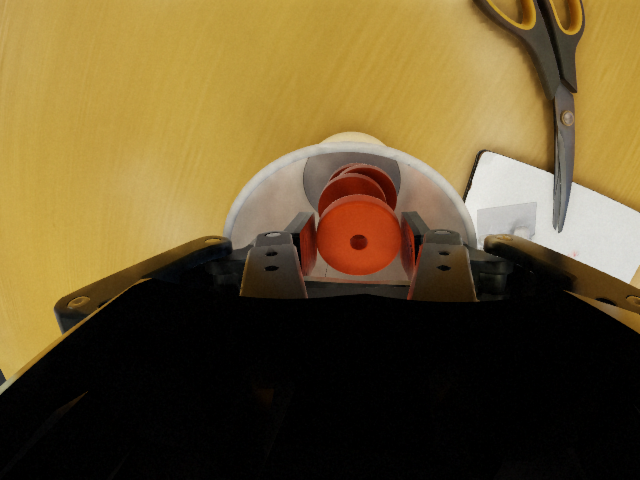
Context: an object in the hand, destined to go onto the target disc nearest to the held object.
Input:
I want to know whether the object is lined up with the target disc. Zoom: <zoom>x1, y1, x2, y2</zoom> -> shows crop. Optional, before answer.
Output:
<zoom>240, 120, 420, 300</zoom>
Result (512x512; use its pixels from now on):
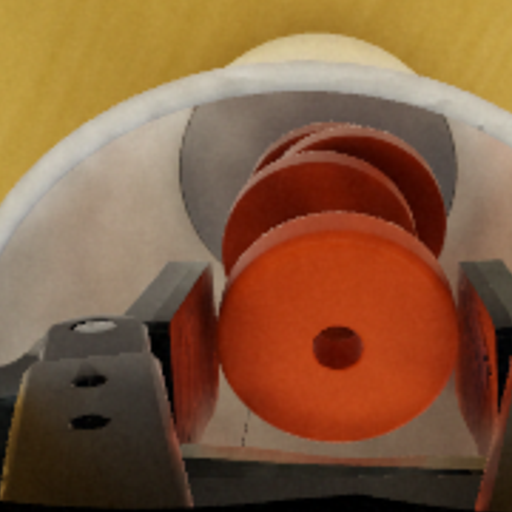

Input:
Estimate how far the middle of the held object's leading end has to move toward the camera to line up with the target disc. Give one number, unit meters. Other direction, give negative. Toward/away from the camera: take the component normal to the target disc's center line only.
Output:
-0.0020

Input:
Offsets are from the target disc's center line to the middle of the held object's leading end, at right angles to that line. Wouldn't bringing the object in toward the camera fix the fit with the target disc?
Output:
No

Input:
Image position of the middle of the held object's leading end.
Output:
(337, 316)

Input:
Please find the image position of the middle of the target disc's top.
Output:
(320, 259)

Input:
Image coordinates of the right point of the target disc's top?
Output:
(419, 261)

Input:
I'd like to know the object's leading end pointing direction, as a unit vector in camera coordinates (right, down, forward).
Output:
[0.09, -0.52, 0.85]

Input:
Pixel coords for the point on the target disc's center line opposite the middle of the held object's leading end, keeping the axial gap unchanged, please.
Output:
(318, 327)

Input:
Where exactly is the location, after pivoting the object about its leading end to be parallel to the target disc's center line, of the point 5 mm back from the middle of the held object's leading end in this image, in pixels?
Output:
(337, 330)

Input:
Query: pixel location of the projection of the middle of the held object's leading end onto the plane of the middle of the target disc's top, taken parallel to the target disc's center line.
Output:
(336, 250)
